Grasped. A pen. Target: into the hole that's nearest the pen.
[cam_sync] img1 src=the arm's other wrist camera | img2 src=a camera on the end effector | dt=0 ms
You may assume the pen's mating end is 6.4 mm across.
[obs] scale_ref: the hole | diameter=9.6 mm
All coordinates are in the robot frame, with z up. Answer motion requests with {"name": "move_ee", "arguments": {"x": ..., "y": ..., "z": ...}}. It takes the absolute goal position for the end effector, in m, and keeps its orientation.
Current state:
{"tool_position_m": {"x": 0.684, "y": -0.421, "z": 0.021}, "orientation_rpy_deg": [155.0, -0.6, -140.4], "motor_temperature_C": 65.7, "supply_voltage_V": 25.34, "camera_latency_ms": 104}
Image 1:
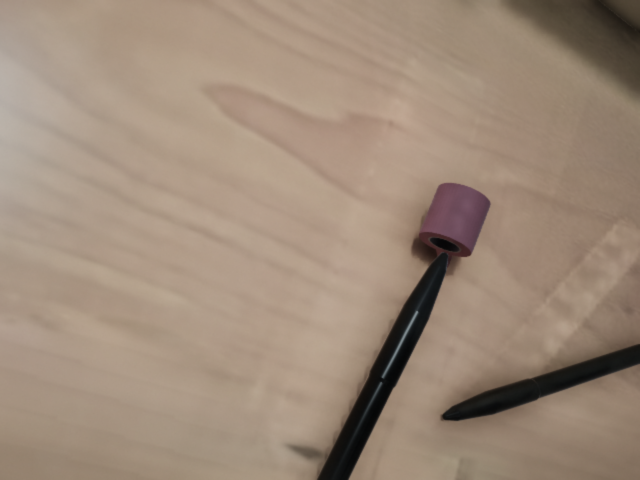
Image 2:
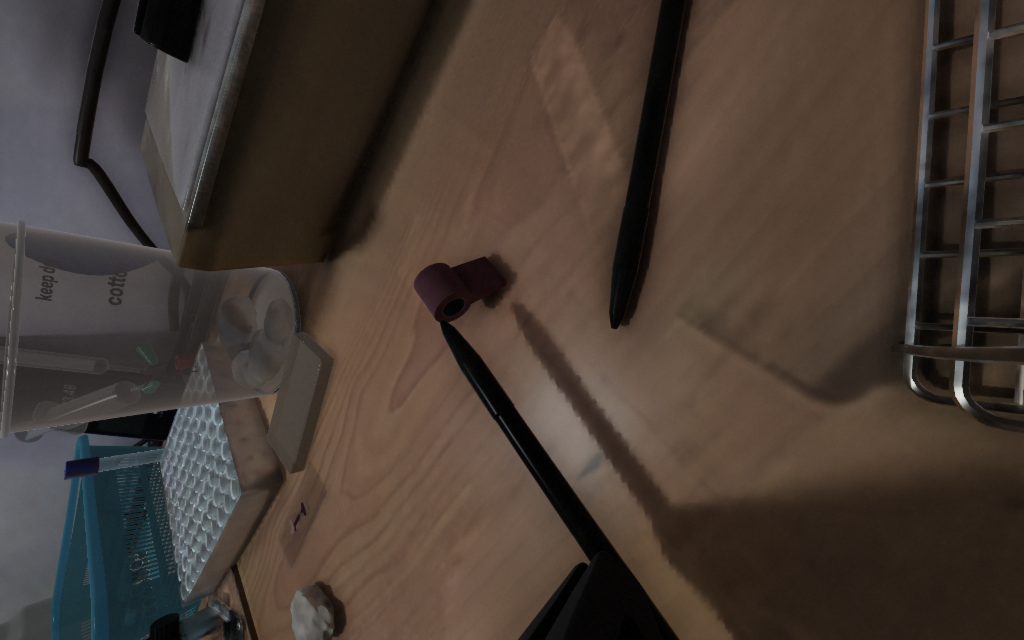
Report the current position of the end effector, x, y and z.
{"x": 0.684, "y": -0.421, "z": 0.021}
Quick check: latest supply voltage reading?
25.34 V
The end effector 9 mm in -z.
{"name": "move_ee", "arguments": {"x": 0.684, "y": -0.421, "z": 0.012}}
